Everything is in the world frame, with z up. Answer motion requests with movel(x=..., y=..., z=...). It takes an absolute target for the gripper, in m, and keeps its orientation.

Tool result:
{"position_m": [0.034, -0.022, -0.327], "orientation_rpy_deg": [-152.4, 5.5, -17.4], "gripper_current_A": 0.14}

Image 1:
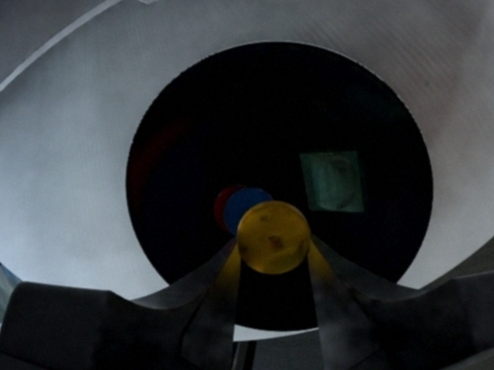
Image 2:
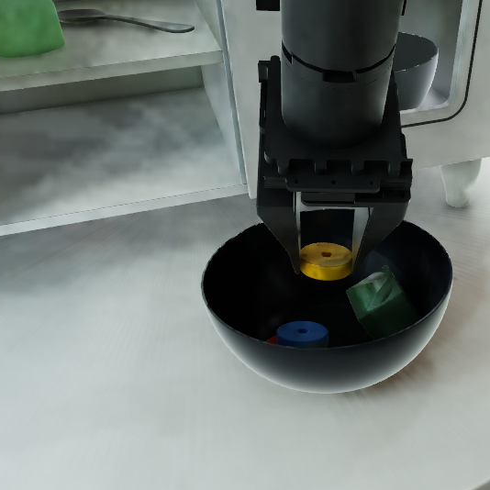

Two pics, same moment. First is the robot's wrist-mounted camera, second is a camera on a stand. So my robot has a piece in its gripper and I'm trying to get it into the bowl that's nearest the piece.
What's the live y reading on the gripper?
-0.022 m
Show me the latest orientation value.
[-152.4, 5.5, -17.4]
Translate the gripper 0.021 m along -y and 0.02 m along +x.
movel(x=0.054, y=-0.043, z=-0.327)
